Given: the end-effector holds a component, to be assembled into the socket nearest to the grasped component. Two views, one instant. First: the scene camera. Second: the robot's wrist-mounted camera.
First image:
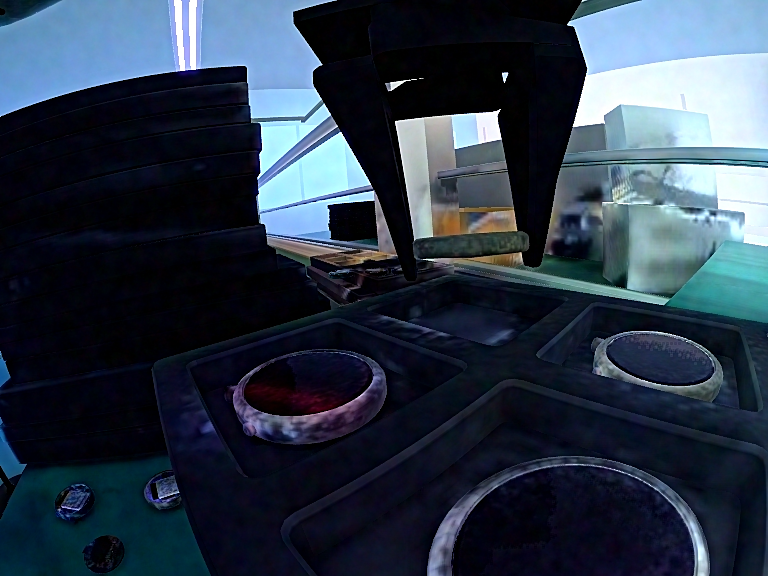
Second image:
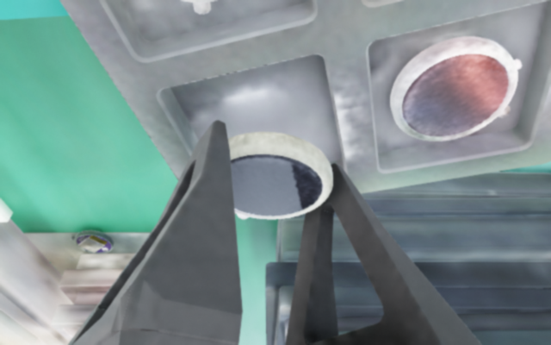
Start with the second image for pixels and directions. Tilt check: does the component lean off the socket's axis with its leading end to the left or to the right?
right
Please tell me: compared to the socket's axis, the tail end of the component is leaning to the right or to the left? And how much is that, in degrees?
2.3° left
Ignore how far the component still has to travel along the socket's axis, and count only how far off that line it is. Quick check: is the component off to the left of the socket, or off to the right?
It's off to the right.
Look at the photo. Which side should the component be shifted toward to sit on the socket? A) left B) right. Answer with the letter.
A
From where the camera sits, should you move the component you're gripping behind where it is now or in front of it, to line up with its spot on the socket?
Behind
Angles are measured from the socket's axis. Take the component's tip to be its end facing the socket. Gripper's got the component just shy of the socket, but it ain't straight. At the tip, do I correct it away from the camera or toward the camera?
Away
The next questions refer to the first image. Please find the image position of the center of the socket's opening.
(470, 303)
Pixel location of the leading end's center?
(471, 256)
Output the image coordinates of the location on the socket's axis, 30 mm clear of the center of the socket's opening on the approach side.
(468, 231)
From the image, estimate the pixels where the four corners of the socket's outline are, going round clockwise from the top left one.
(363, 308), (454, 279), (570, 297), (498, 347)
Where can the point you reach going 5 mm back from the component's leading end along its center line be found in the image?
(470, 243)
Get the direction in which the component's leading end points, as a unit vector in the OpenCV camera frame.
[0.09, 0.99, 0.12]
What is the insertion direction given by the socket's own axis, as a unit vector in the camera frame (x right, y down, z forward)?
[0.08, 0.97, 0.24]
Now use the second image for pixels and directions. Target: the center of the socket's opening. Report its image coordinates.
(261, 140)
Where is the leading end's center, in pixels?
(268, 170)
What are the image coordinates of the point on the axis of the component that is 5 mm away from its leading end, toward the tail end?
(267, 181)
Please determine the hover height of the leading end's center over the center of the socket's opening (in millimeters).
21
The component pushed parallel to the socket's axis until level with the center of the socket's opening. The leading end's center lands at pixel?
(268, 131)
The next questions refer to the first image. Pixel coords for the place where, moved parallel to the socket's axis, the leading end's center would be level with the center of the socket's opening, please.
(472, 307)
